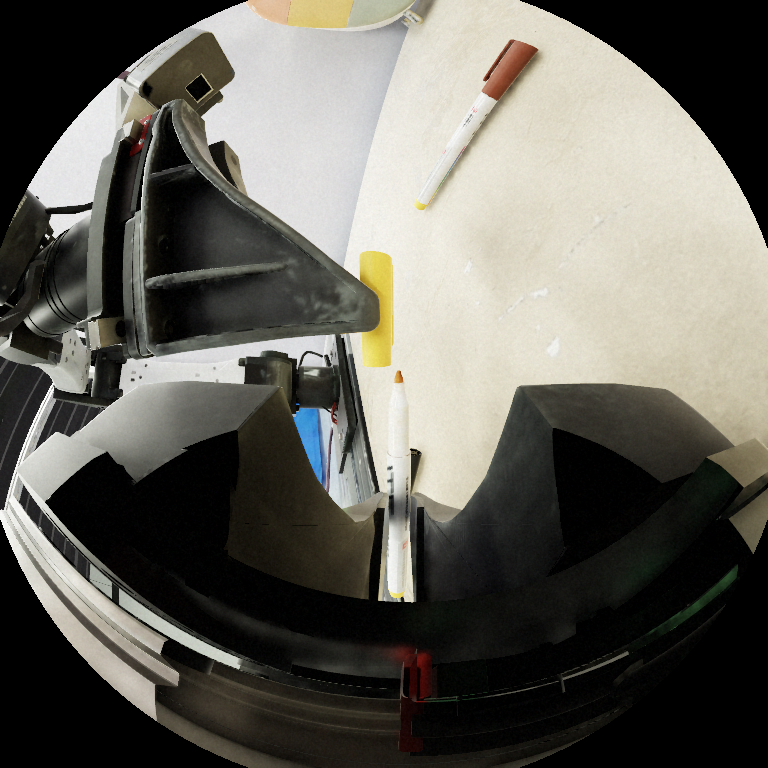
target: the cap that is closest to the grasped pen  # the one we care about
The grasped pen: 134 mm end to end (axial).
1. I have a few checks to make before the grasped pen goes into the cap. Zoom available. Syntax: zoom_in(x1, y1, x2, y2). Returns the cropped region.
zoom_in(340, 320, 470, 450)
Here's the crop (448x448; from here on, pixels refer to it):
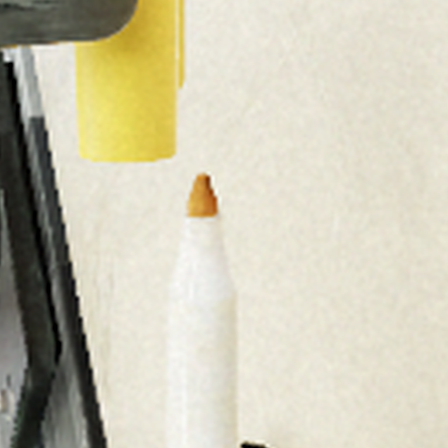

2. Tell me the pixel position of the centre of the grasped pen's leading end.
(202, 173)

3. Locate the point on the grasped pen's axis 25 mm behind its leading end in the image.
(203, 388)

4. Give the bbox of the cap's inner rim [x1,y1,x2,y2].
[85, 146, 170, 162]

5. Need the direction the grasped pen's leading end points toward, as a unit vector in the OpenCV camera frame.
[-0.02, -0.97, -0.24]

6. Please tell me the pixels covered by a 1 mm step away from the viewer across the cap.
1.8

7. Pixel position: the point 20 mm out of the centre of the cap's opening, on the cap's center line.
(131, 326)

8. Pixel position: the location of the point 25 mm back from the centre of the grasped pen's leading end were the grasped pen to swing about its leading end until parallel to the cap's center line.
(202, 386)

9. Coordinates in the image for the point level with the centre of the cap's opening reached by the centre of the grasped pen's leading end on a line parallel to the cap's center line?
(202, 156)
